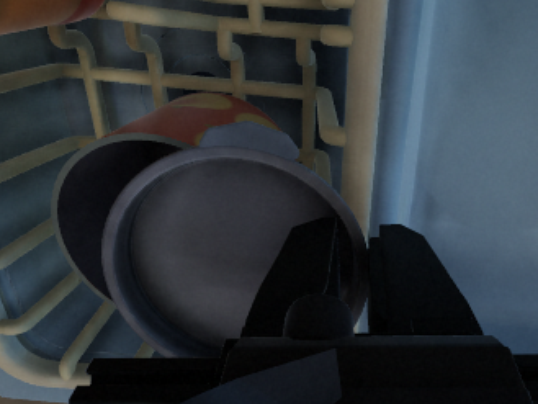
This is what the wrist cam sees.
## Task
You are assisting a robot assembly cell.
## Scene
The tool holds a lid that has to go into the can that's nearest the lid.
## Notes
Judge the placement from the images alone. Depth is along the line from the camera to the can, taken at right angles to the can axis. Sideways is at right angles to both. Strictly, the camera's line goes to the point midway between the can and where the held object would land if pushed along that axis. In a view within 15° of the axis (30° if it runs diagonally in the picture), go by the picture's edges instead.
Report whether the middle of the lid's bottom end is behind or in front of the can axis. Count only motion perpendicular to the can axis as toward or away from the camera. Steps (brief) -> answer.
Leading end at (244, 262), can at (164, 243)
Gap along the axis ≈ 9.8 mm
Pushed straight in, it lands at (253, 244)
Its miss has a component of 46.1 px toward the viewer
Scale that way ≈ 2.89 px/mm
Offset = 46.1 / 2.89 = 16.0 mm
=> in front
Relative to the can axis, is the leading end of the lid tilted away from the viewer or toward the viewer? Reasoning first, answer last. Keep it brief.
Leading end at (244, 262)
10 mm back along its center line: (237, 280)
If it were straight, that would be at (233, 283)
The difference has a component of 4.2 px toward the viewer
At about 3.3 px/mm, that's 4.2 / 3.3 = 1.3 mm
Its back end leans asin(1.3 / 10) = 7° that way, so its leading end points away from the viewer
=> away
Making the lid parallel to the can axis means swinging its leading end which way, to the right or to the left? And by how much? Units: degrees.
right, 2°
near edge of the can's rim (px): (212, 162)
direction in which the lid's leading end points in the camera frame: [-0.03, -0.44, 0.90]
